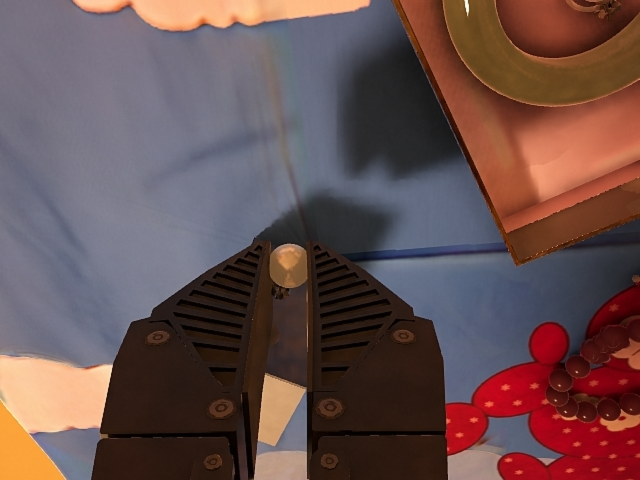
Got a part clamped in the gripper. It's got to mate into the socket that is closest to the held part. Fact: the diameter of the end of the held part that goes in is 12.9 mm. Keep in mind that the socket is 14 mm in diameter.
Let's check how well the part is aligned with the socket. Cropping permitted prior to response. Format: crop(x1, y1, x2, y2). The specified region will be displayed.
crop(170, 200, 370, 400)
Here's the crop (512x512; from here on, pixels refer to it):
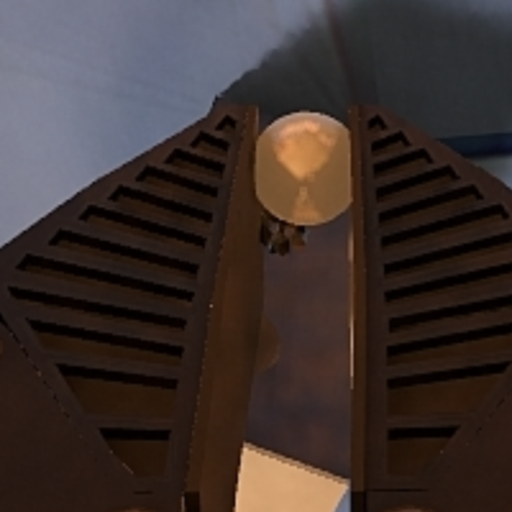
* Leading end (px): (271, 252)
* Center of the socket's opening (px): (232, 335)
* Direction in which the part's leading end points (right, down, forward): [-0.33, 0.74, 0.59]
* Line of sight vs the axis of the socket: 47 deg

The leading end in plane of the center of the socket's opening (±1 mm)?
No
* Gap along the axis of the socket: 19.4 mm

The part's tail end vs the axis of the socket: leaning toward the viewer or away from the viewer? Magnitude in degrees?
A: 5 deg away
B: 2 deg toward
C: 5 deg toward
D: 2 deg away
C

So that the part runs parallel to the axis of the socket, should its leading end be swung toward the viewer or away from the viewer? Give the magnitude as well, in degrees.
5 deg toward

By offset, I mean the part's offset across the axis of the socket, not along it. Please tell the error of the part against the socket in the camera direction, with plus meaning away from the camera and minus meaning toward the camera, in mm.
-4.0 mm

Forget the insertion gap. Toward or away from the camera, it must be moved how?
Away from the camera
